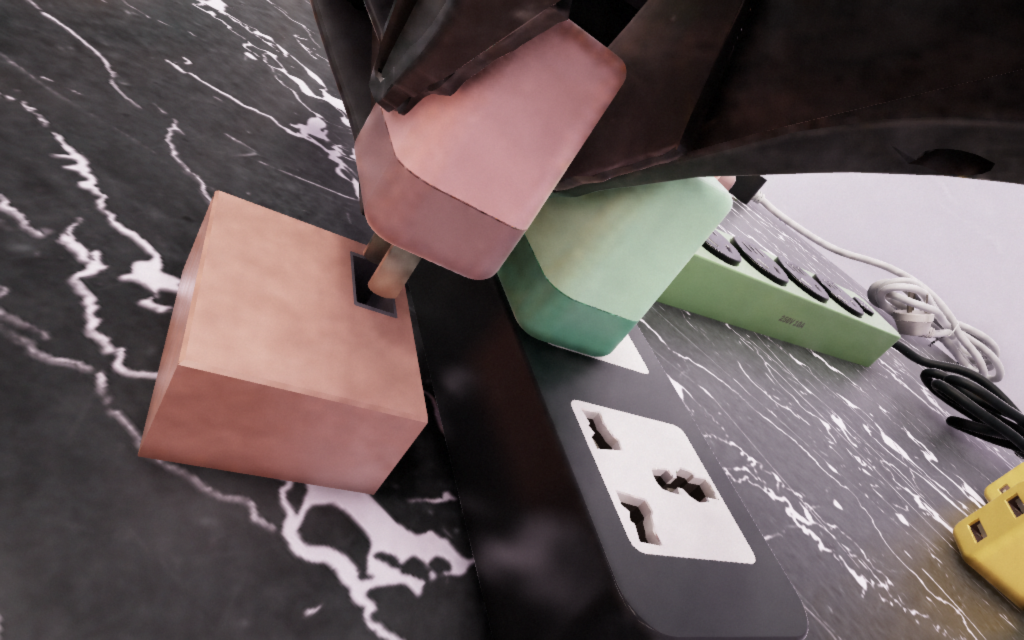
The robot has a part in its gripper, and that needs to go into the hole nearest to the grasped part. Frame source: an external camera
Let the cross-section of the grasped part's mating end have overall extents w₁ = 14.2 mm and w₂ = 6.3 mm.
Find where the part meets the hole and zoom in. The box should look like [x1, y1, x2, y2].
[220, 60, 570, 410]
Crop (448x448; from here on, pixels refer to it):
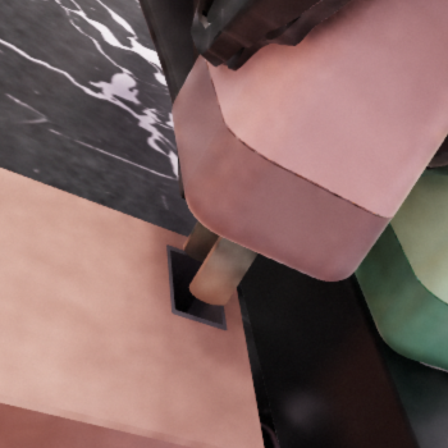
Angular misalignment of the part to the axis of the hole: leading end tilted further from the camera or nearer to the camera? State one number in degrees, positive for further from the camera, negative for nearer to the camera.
-6
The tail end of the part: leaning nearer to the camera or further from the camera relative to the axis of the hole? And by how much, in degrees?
6 degrees further
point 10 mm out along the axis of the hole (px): x=223, y=239
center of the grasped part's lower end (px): x=200, y=279
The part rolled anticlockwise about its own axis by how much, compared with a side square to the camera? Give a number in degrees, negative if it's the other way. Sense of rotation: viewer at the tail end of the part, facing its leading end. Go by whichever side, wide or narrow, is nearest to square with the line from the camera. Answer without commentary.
20
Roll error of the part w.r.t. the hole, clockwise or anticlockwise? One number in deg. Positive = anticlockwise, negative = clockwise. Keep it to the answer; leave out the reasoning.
-2
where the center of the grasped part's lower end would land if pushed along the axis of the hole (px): x=196, y=286
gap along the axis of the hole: 1.6 mm
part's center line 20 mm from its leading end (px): x=262, y=177
